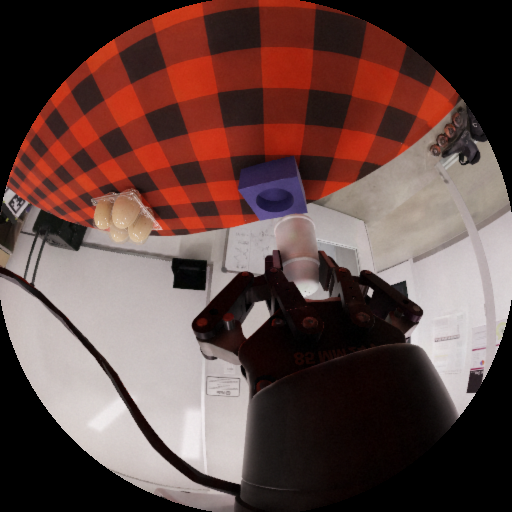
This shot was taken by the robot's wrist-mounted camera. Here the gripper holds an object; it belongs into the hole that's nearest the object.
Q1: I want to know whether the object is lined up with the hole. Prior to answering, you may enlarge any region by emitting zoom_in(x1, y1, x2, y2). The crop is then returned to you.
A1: zoom_in(210, 150, 390, 330)
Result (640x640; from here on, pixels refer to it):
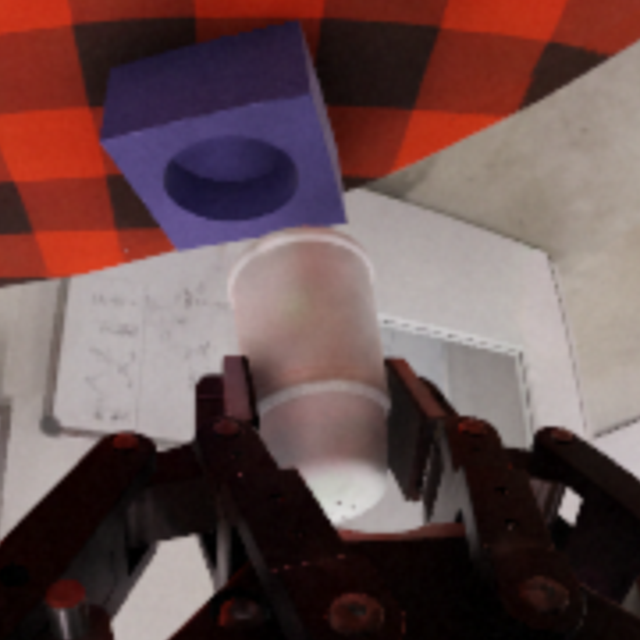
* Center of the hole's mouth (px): [231, 182]
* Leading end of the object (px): [300, 277]
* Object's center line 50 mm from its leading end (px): [321, 427]
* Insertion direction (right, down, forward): [0.04, -0.93, 0.37]
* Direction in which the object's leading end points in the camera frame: [0.02, -0.84, 0.55]
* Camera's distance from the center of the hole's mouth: 21.6 cm
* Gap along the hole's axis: 40.6 mm
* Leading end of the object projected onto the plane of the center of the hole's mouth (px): [291, 172]

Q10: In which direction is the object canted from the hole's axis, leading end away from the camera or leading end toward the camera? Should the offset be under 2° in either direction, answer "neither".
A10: Away

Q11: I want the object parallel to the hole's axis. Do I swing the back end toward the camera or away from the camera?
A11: Away

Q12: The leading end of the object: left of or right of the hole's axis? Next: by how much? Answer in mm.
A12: Right, 20.3 mm

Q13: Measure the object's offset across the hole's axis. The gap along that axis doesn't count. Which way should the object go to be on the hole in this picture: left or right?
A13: left

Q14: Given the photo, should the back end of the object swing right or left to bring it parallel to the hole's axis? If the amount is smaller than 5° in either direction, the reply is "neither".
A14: neither

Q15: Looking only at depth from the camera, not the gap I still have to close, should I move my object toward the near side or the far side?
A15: Toward the far side.

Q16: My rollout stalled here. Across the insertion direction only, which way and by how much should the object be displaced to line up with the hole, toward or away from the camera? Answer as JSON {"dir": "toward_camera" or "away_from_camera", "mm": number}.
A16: {"dir": "away_from_camera", "mm": 4.0}
